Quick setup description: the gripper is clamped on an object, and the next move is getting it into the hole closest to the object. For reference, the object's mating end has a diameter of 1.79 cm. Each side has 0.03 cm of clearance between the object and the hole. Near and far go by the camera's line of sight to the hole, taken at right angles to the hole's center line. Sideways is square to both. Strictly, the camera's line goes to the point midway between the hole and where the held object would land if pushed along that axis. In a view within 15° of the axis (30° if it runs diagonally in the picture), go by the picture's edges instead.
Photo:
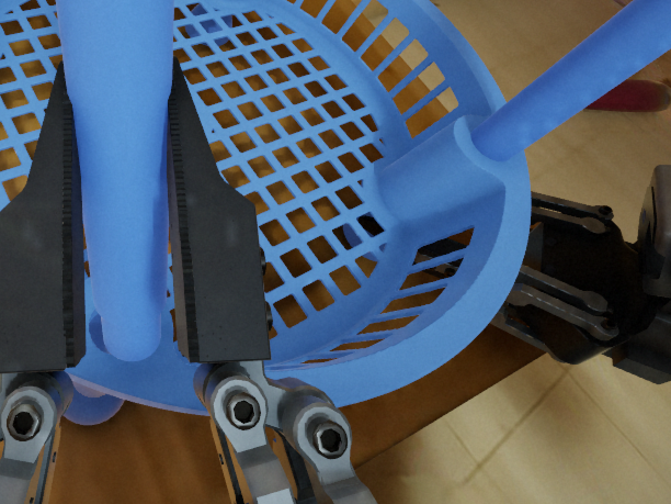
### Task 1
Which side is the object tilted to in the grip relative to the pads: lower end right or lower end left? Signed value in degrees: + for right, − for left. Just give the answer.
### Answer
0
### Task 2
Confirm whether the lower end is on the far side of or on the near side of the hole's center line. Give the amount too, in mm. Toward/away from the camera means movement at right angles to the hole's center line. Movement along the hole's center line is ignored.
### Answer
3.1 mm to the near side
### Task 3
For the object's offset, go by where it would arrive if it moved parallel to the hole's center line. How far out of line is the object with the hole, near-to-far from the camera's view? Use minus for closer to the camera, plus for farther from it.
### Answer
-3.1 mm
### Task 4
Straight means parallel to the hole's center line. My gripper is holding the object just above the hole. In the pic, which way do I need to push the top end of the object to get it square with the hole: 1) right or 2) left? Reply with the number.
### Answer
1
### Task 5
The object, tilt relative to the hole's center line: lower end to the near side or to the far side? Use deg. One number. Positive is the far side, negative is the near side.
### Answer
-12
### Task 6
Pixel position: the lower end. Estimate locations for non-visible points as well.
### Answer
[132, 337]
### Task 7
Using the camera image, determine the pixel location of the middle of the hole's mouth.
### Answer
[116, 326]
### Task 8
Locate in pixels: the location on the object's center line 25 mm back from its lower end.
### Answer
[129, 285]
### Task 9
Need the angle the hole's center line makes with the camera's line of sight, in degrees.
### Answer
17
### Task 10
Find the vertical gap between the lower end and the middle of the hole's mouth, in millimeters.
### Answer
8.6
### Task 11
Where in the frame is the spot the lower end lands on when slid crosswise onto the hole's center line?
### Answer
[120, 318]
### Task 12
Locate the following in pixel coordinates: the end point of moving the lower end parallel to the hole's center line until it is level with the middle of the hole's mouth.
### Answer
[127, 344]
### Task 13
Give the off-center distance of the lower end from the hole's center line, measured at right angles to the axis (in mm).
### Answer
6.7
